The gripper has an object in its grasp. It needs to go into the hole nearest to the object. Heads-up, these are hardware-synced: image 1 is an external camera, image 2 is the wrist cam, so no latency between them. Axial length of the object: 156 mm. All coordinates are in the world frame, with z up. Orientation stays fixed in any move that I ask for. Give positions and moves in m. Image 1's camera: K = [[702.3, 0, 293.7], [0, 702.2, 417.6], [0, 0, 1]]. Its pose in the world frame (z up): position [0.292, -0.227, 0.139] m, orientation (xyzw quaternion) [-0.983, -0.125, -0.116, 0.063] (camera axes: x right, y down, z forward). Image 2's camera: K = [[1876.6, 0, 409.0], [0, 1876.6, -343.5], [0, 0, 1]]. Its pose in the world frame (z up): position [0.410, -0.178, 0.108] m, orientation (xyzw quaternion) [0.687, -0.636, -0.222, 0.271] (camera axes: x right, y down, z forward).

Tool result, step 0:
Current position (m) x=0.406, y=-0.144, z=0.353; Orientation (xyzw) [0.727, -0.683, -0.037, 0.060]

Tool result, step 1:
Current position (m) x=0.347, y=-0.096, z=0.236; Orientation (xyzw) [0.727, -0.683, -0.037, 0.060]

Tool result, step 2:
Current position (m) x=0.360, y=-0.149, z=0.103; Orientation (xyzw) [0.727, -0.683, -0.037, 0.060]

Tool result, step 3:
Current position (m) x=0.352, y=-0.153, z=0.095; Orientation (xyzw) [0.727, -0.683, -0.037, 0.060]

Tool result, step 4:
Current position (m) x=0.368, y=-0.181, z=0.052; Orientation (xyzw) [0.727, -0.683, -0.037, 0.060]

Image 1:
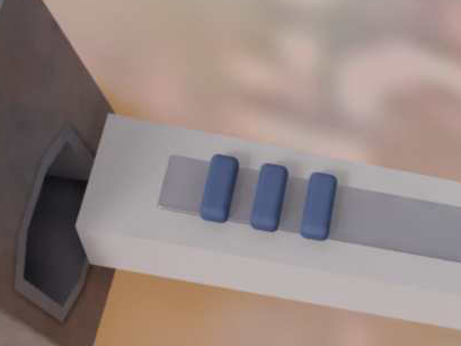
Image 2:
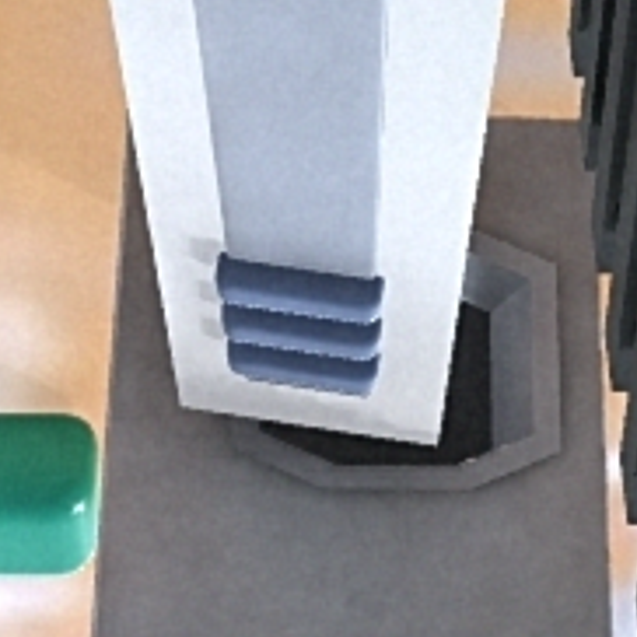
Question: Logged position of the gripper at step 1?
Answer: x=0.347, y=-0.096, z=0.236
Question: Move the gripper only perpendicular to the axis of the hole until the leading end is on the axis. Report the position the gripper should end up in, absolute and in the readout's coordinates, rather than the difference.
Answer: x=0.368, y=-0.187, z=0.051
